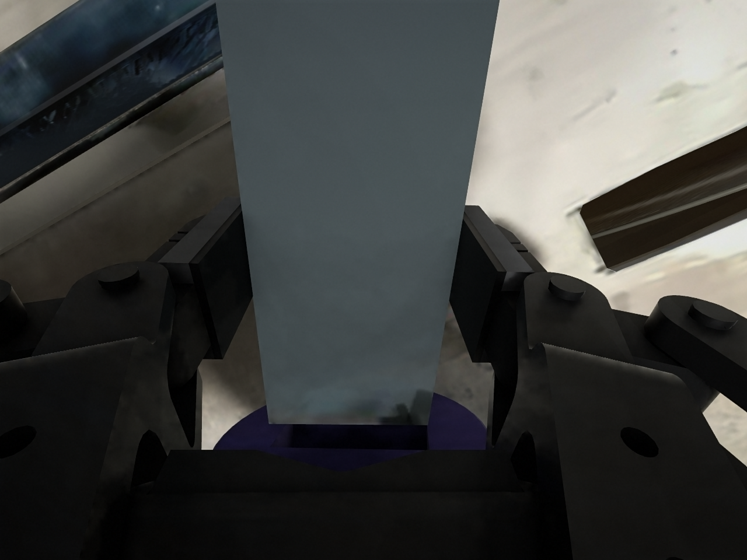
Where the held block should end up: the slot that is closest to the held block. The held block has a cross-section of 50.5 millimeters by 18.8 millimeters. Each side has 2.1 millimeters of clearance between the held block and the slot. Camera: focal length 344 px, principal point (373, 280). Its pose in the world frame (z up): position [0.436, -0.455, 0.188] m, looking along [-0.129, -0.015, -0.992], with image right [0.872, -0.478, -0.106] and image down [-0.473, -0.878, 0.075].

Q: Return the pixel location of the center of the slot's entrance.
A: (353, 431)
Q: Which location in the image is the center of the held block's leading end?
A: (350, 401)
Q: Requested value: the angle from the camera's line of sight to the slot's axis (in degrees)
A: 62°
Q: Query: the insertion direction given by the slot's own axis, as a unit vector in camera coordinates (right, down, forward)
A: [0.04, 1.00, 0.07]
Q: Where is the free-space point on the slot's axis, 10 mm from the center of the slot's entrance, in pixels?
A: (351, 405)
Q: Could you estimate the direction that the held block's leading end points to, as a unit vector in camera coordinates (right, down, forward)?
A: [-0.05, 0.89, 0.45]
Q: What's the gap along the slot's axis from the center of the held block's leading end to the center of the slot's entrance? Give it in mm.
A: 14.9 mm
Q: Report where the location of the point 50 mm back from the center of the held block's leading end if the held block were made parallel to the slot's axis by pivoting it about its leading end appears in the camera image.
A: (343, 255)
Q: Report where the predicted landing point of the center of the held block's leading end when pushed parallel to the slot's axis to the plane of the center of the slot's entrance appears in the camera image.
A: (352, 443)
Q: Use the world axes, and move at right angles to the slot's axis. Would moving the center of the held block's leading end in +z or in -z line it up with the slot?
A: -z
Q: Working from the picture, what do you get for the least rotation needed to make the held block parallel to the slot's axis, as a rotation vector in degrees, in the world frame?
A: [-20, 10, 7]
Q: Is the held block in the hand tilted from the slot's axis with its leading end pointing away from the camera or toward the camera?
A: Away
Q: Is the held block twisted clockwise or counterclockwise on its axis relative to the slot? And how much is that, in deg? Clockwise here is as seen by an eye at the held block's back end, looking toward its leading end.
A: Counterclockwise, 8°
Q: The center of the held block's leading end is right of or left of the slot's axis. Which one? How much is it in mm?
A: Left, 0.5 mm
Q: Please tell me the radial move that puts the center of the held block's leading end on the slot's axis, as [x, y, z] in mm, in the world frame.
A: [-1.0, 0.5, -8.4]
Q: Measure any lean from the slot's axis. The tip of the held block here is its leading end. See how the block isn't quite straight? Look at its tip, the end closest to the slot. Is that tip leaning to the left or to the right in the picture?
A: Left
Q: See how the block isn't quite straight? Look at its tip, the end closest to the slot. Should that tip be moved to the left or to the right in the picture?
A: Right
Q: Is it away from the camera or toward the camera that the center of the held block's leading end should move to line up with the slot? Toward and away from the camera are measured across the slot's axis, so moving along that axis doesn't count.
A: Away
